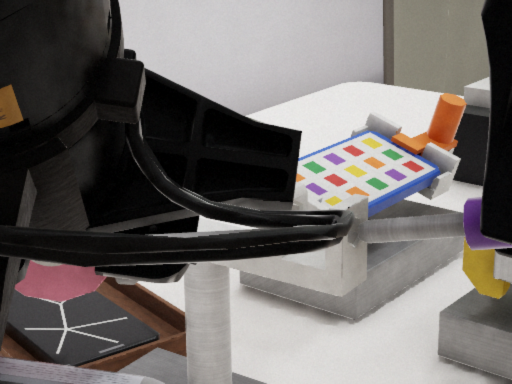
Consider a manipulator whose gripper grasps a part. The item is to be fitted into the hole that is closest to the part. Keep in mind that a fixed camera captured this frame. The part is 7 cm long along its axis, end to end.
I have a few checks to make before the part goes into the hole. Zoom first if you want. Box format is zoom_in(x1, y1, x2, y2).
zoom_in(330, 190, 460, 320)
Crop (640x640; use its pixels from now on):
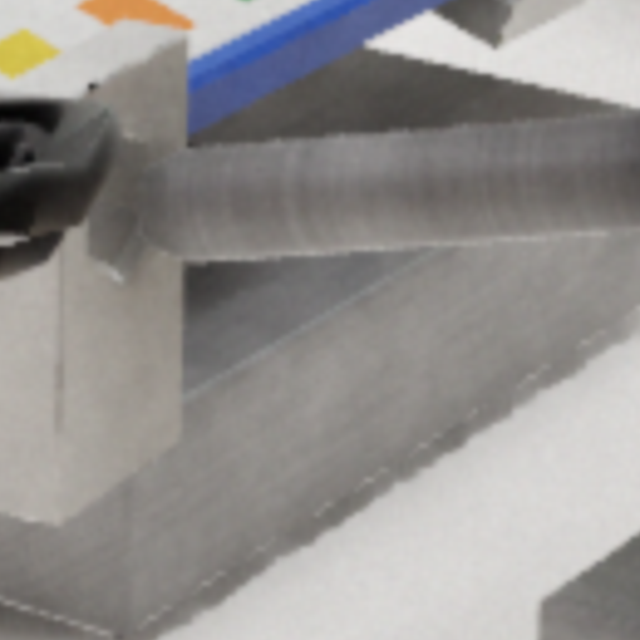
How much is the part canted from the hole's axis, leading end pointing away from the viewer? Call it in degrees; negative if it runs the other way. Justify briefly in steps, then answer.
If it were straight, the part would be seen about 63° from end-on
It's seen about 71° from end-on
Its back end leans 71 - 63 = 8° away from the viewer, so its leading end points toward the viewer
=> -8
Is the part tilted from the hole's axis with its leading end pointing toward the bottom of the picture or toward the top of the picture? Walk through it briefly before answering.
Leading end at [147, 208]
30 mm back along its center line: [567, 177]
If it were straight, that would be at [540, 295]
The difference has a component of 122.2 px toward the top of the picture
At about 14.84 px/mm, that's 122.2 / 14.84 = 8.2 mm
Its back end leans asin(8.2 / 30) = 16° that way, so its leading end points toward the bottom of the picture
=> down
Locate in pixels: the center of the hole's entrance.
[126, 199]
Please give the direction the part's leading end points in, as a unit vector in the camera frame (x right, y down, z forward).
[-0.91, 0.09, 0.41]
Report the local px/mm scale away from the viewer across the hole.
6.5
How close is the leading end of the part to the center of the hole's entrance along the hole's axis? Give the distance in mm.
1.9 mm
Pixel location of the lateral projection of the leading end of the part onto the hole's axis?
[149, 205]
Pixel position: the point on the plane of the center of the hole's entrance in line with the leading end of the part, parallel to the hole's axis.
[124, 203]
